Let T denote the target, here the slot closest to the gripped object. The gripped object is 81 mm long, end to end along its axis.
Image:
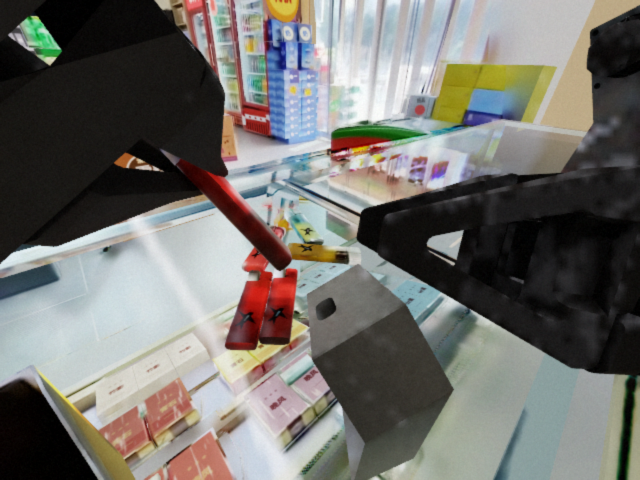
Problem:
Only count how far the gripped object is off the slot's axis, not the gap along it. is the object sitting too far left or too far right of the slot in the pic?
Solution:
too far left
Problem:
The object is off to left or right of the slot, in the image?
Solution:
Left
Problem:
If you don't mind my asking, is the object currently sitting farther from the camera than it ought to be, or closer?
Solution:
farther
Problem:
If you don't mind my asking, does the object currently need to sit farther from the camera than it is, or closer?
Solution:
closer
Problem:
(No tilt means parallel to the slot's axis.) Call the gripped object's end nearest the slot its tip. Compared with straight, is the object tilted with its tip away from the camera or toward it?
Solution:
It's tilted with its tip away from the camera.
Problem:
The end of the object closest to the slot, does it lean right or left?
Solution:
It leans right.
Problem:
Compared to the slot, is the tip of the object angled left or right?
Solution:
Right.
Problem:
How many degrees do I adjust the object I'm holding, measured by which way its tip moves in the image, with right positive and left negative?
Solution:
-11°
